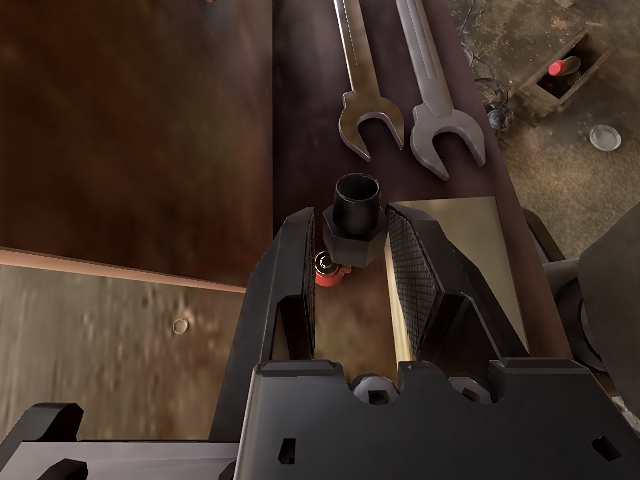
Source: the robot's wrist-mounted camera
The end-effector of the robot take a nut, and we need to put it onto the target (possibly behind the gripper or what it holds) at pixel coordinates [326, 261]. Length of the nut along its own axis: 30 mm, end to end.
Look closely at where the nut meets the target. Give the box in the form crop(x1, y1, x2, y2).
crop(270, 170, 390, 290)
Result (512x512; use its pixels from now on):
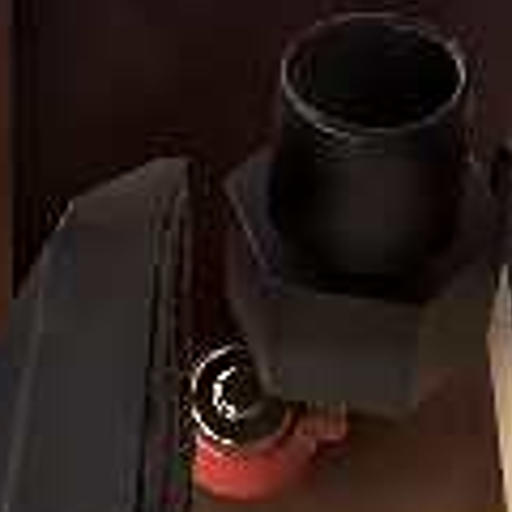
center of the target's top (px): (240, 389)
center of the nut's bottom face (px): (354, 316)
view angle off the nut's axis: 39.0°
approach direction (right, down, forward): [0.03, 0.24, 0.97]
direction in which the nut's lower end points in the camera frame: [0.04, 0.64, 0.77]
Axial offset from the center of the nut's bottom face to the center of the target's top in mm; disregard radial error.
Can't tell exactly when looking along the axis: probably 3 to 16 mm. A side view would settle it.
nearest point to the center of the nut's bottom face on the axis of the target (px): (239, 371)
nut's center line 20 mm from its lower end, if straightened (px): (374, 258)
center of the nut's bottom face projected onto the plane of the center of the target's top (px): (346, 338)
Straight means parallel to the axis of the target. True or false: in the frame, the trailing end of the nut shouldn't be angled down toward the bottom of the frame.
False
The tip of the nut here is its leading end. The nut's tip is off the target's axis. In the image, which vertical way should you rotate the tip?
Up
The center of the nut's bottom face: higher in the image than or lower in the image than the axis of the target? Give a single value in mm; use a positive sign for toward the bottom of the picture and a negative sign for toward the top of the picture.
-5
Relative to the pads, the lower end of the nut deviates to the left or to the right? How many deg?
0.4° right
